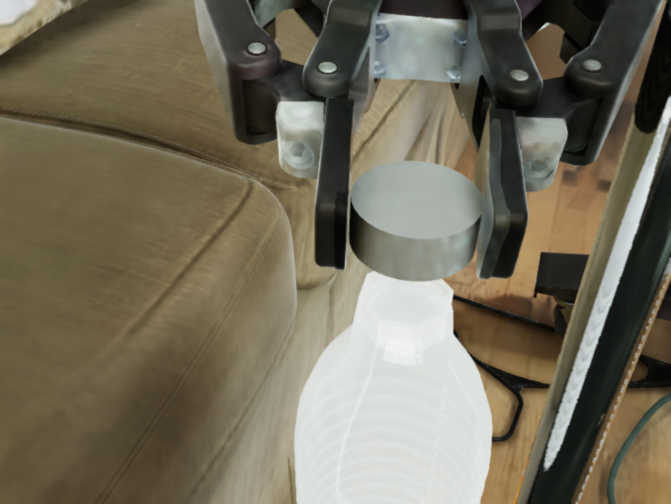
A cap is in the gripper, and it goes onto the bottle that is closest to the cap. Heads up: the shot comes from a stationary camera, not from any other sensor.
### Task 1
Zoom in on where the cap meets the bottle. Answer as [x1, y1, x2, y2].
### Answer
[250, 130, 530, 410]
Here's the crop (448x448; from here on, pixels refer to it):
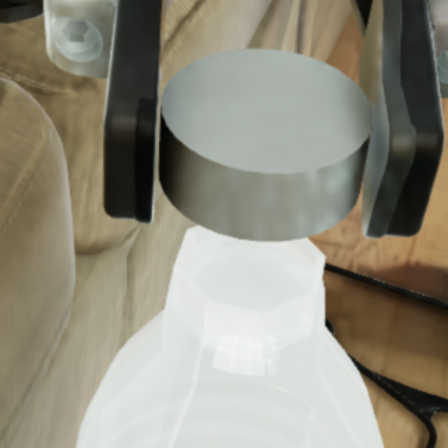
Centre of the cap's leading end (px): x=259, y=173
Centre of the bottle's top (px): x=249, y=262
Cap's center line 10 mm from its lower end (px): x=265, y=118
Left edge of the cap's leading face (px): x=158, y=163
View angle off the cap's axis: 51 degrees
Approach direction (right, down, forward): [-0.01, 0.75, 0.66]
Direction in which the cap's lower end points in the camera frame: [-0.02, 0.76, 0.64]
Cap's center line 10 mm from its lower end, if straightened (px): x=264, y=119
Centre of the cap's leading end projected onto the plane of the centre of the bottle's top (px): x=248, y=275

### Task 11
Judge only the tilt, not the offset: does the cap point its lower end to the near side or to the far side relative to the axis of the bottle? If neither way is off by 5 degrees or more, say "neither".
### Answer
neither

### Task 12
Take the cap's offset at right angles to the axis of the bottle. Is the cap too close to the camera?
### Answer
Yes.

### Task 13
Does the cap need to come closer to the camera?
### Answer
No.

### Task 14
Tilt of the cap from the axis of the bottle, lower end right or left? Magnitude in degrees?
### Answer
0 degrees
